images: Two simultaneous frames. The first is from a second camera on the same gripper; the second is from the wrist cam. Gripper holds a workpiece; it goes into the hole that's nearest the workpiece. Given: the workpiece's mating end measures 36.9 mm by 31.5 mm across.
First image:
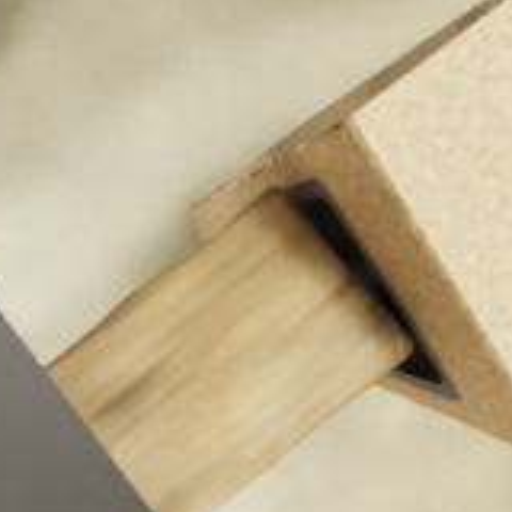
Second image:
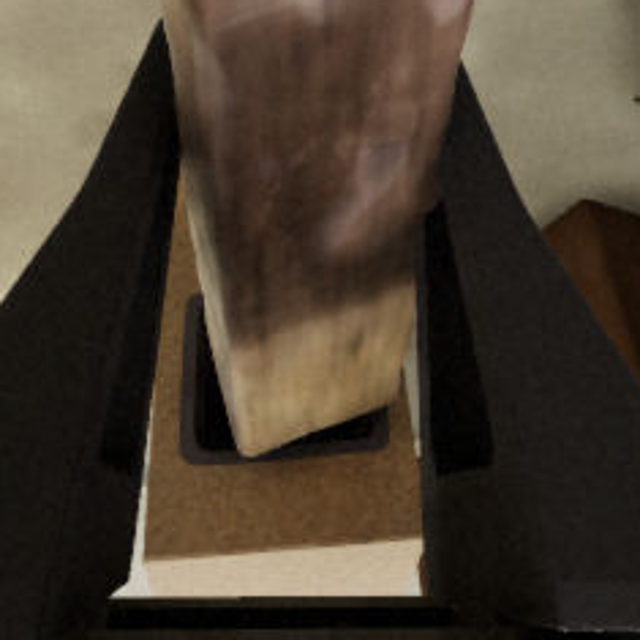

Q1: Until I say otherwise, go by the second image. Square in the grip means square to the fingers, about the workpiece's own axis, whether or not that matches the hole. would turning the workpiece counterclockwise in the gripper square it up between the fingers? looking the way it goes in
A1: no
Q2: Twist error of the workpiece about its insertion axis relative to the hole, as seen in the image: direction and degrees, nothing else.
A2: counterclockwise 15.4°
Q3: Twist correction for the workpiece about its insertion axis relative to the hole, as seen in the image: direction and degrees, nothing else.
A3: clockwise 15.4°
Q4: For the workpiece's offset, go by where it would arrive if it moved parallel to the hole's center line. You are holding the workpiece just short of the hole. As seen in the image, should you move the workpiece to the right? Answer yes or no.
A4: No
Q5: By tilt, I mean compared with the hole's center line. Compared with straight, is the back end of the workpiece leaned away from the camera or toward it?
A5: Toward the camera
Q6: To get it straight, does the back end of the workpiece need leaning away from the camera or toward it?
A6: Away from the camera
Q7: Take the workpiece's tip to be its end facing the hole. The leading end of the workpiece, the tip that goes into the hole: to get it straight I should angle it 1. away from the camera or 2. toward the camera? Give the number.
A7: 2
